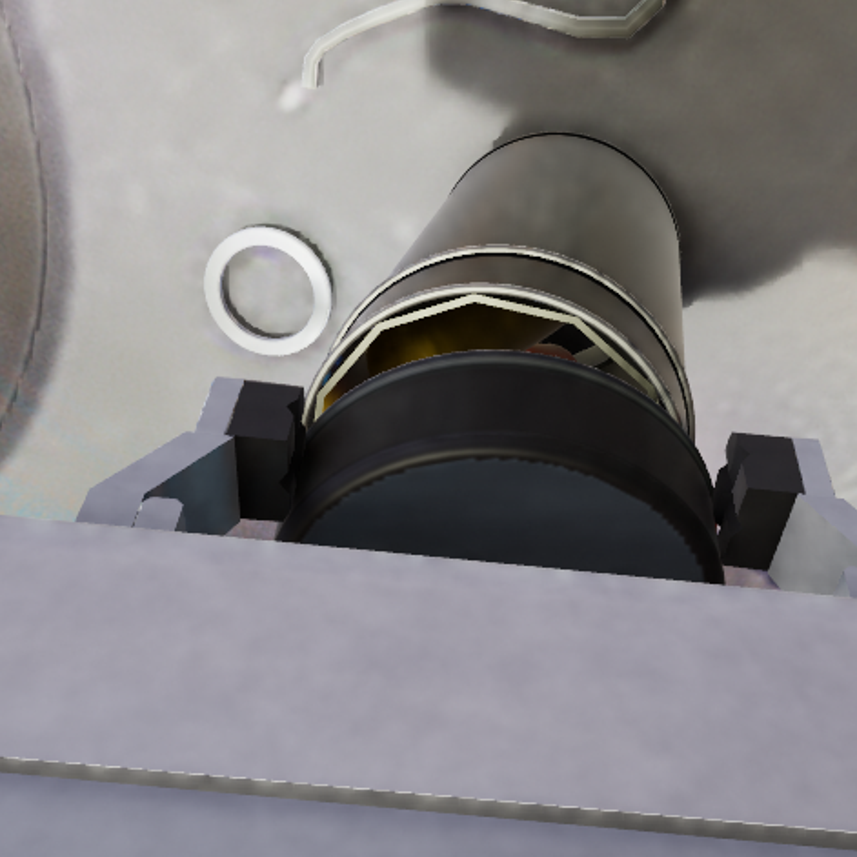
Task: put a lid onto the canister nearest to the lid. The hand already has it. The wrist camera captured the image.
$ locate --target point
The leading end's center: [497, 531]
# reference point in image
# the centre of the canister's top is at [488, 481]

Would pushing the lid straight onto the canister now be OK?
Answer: Not yet. Swing the lid's back end 10 degrees left and 13 degrees toward the camera, pivoting on its leading end. Shift the lid 4.5 mm left and 3.2 mm toward the camera. Then push it straight on.
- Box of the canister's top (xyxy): [293, 284, 691, 647]
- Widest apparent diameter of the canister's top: 401 px
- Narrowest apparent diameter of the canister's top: 356 px
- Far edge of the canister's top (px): [442, 639]
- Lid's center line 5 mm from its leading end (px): [497, 549]
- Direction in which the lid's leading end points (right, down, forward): [0.02, -0.69, 0.73]
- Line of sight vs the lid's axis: 43 degrees
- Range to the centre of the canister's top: 22.6 cm
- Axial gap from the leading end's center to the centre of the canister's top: 12.8 mm
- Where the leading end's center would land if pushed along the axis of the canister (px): [506, 501]
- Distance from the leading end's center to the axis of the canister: 5.5 mm
